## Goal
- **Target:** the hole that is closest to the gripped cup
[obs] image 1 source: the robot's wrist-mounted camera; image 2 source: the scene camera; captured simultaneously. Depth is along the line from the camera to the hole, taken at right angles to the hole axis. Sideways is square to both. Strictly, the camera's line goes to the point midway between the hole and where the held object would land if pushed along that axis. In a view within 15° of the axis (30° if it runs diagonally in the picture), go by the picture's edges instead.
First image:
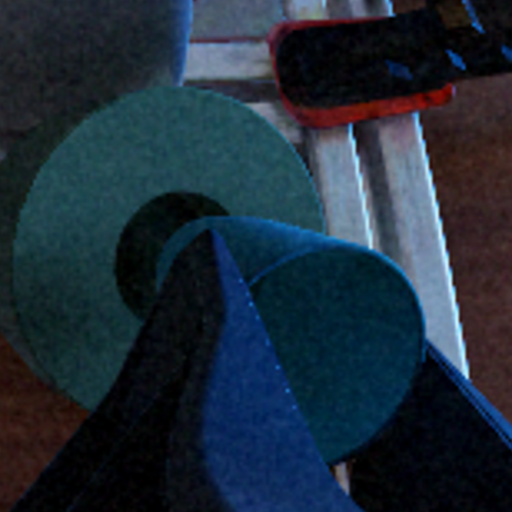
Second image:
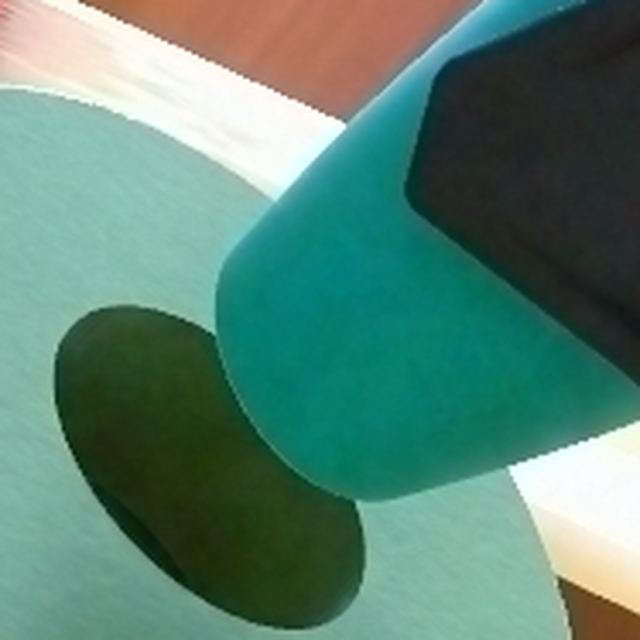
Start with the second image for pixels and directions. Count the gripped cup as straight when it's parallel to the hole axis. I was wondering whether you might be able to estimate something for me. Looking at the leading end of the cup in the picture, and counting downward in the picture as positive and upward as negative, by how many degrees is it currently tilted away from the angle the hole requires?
-9°
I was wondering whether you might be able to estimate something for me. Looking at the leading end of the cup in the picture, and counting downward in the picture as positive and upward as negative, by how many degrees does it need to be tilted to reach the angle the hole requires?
+9°
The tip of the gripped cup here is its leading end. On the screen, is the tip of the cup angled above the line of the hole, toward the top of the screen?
Yes
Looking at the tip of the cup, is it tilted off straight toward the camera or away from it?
Away
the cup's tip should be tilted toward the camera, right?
yes
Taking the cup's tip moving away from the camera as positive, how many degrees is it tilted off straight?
6°
